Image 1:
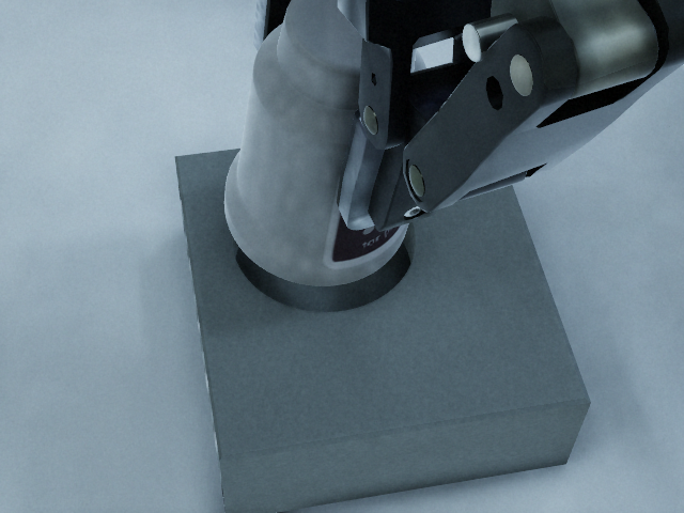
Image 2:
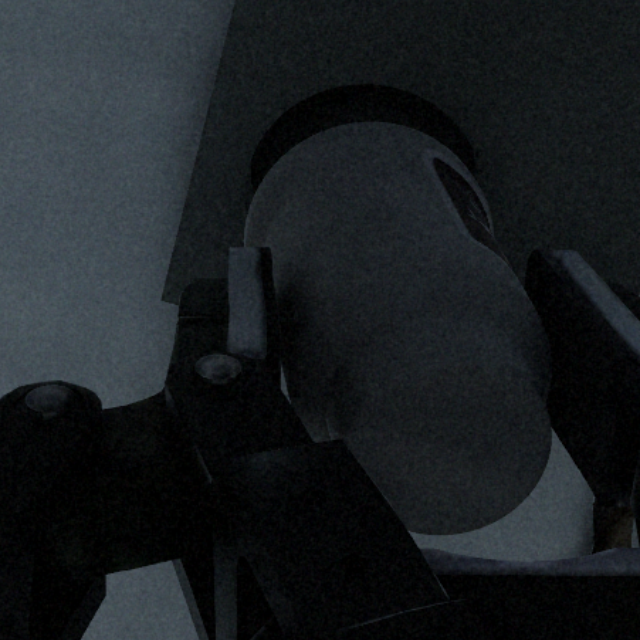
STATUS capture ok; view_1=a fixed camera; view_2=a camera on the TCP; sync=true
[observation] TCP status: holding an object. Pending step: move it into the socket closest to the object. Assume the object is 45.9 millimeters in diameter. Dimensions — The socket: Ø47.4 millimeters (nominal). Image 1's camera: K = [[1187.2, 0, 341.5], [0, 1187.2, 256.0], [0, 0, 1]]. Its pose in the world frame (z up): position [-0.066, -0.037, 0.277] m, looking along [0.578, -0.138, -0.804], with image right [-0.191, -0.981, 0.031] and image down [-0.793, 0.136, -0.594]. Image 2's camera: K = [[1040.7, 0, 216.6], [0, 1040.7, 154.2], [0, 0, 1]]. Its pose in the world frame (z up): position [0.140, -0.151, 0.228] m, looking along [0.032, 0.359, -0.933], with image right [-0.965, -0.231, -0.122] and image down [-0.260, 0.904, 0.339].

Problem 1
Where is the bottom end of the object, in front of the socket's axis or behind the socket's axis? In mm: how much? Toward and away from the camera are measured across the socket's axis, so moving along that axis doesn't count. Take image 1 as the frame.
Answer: 1.4 mm in front
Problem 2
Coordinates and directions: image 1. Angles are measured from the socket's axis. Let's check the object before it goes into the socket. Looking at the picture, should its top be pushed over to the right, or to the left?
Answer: Left
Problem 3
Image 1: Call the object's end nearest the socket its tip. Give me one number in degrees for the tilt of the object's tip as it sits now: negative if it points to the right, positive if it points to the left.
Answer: +5°
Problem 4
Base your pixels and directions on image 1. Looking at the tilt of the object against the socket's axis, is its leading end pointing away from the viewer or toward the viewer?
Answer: away
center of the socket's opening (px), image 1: [324, 236]
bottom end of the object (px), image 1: [316, 209]
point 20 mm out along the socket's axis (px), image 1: [325, 187]
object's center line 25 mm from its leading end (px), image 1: [327, 150]
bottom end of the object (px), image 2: [363, 236]
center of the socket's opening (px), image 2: [361, 198]
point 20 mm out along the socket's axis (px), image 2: [362, 239]
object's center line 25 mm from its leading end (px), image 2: [384, 292]
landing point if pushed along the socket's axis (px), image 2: [363, 209]
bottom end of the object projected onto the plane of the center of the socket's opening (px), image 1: [315, 240]
